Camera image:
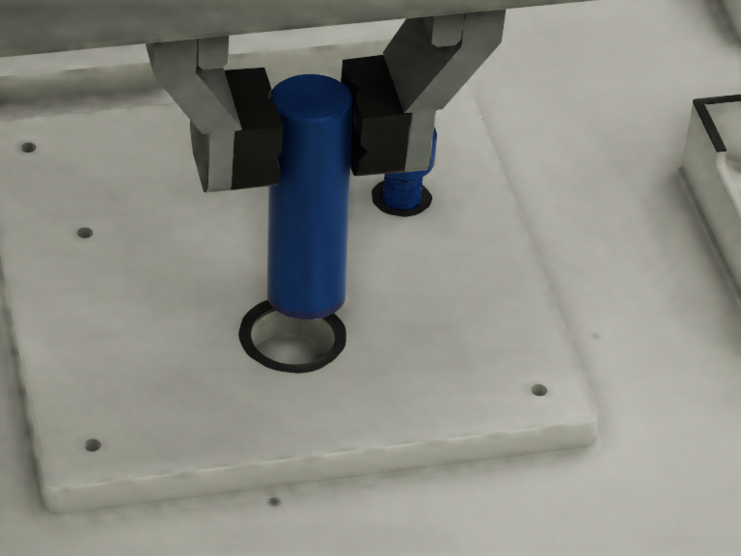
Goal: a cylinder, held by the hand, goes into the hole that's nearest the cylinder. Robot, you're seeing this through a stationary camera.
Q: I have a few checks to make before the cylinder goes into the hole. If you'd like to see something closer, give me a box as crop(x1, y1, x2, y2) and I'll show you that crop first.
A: crop(0, 10, 450, 460)
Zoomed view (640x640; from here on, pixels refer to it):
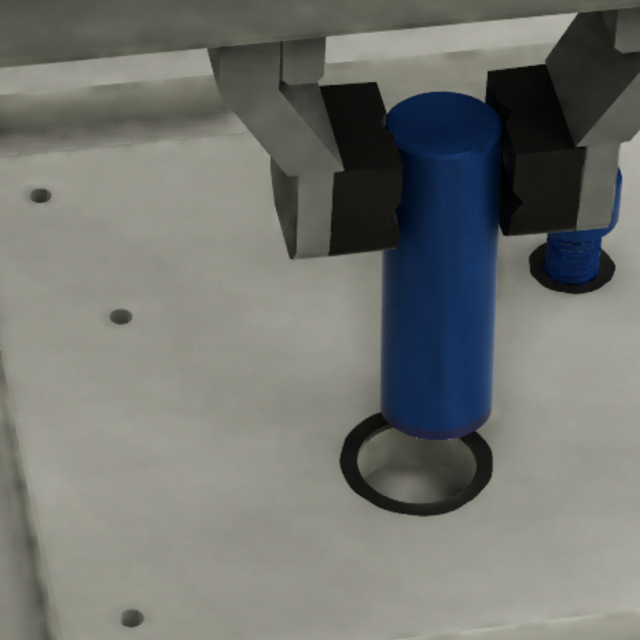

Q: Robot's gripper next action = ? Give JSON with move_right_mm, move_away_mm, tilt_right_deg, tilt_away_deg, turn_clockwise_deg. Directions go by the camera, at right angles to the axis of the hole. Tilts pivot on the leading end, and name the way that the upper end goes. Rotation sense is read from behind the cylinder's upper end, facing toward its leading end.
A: {"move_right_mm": -2.2, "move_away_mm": -5.3, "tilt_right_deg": 2, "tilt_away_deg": -5, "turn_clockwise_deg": 0}

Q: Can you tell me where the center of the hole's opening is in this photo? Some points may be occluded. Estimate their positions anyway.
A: (417,461)

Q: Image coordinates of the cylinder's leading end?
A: (436,407)

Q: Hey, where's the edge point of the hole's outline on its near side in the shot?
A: (414,503)

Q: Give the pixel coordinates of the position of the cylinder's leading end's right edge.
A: (492,409)

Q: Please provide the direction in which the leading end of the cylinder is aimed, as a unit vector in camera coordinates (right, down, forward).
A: [-0.03, 0.79, 0.62]

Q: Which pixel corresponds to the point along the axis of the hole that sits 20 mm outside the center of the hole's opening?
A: (423,359)

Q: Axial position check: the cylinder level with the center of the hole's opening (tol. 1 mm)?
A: No

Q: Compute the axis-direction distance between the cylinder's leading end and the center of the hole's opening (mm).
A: 5.8 mm

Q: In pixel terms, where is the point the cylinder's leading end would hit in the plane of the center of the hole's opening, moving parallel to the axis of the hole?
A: (434,437)
